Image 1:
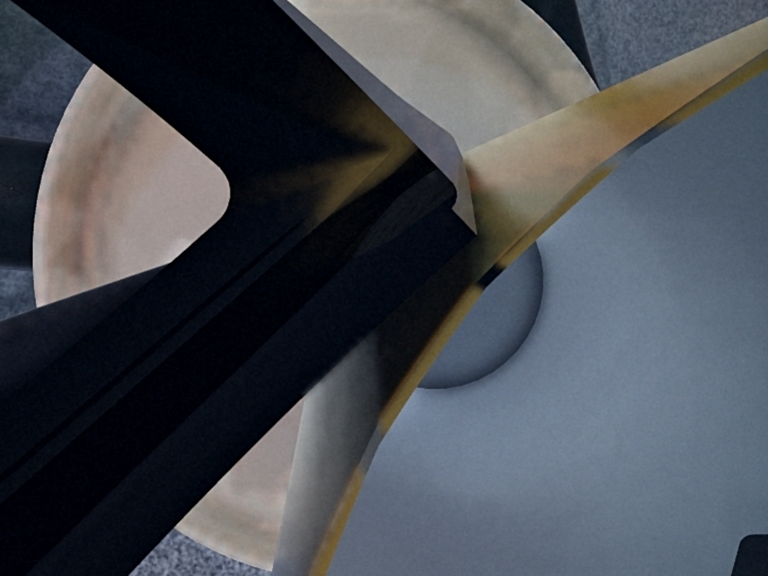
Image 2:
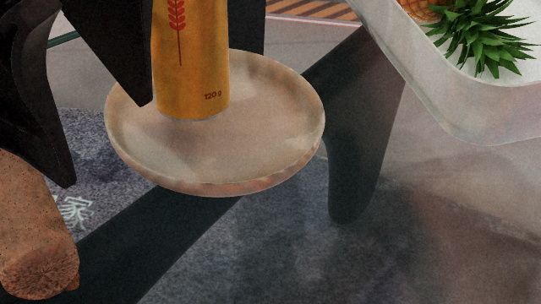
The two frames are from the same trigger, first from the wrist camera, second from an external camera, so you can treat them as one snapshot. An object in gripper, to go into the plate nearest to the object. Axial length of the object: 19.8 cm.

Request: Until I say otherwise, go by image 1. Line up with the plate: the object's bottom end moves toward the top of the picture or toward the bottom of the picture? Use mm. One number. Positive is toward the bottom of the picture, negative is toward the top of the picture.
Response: -9

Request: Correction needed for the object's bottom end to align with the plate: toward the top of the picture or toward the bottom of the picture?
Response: up

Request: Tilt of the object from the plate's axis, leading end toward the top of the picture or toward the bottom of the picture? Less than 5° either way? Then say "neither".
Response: up

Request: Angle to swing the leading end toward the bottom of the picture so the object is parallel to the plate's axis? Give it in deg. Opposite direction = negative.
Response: 7

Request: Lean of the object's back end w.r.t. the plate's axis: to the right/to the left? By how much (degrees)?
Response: left, 6°

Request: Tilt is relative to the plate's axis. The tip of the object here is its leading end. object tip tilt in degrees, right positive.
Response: 6

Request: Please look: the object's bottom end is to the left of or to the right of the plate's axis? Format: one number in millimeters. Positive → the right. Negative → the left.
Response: 20

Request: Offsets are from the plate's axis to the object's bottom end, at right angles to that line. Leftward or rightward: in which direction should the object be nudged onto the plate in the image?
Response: Leftward
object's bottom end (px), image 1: [437, 284]
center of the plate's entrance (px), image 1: [364, 257]
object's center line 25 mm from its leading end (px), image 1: [451, 295]
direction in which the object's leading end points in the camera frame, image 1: [-0.06, -0.12, 0.99]
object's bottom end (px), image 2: [193, 103]
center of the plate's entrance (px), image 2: [215, 107]
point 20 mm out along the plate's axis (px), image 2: [215, 90]
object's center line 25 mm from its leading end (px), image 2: [191, 77]
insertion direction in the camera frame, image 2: [-0.05, 0.73, 0.68]
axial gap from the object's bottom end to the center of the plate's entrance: 14 mm
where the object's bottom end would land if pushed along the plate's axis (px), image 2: [194, 115]
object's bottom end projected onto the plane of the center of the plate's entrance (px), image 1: [426, 284]

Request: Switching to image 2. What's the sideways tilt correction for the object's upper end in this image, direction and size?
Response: Right, 2°

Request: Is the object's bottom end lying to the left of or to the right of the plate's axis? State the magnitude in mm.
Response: left, 19 mm
